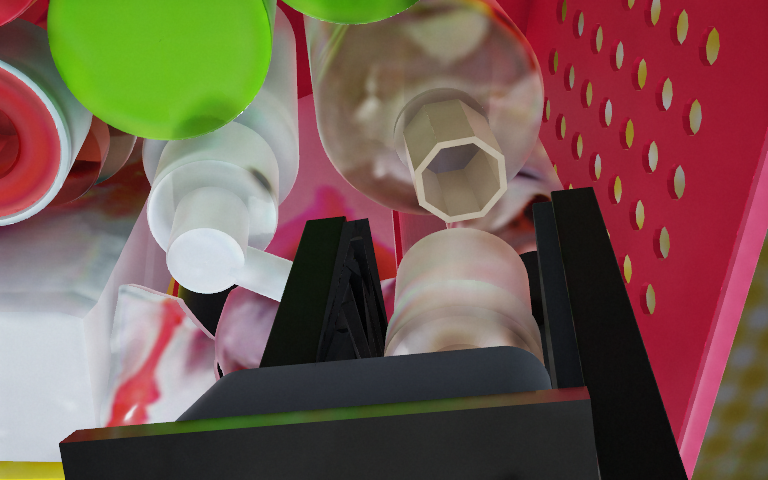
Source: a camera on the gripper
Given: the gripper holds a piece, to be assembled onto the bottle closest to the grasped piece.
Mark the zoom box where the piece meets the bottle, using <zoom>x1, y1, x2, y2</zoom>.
<zoom>280, 100, 570, 390</zoom>
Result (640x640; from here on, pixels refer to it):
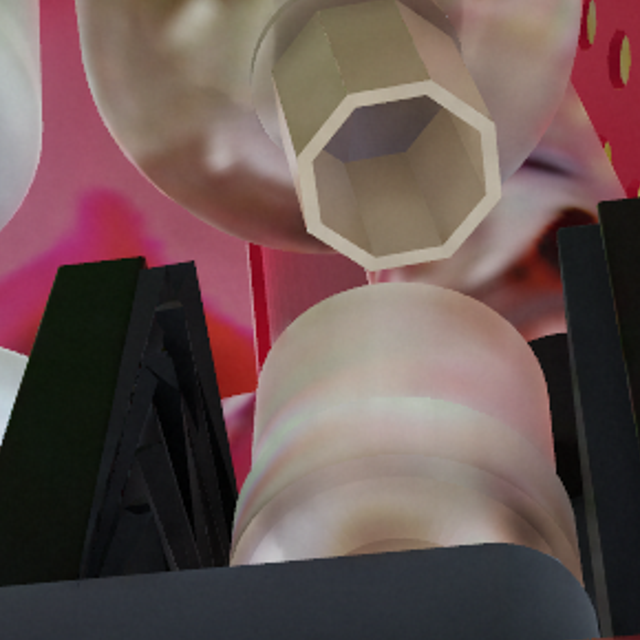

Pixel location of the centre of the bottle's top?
[400, 179]

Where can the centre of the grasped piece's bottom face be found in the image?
[401, 410]

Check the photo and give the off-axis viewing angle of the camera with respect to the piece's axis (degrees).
33°

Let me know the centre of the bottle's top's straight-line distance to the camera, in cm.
19.0 cm

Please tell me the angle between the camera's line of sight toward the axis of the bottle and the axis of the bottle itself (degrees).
28°

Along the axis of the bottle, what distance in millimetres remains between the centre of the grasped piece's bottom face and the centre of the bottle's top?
31.9 mm

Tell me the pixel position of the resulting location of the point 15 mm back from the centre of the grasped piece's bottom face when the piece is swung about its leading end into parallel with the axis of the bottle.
[435, 517]

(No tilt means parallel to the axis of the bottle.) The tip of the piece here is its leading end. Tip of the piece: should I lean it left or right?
Left.

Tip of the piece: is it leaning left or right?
Right.

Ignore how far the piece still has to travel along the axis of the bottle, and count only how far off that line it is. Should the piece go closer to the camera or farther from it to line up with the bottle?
Closer

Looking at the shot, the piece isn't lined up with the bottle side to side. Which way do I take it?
Right

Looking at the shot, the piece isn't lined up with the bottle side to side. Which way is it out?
Left

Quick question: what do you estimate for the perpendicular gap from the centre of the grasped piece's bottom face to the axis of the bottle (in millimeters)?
7.2 mm
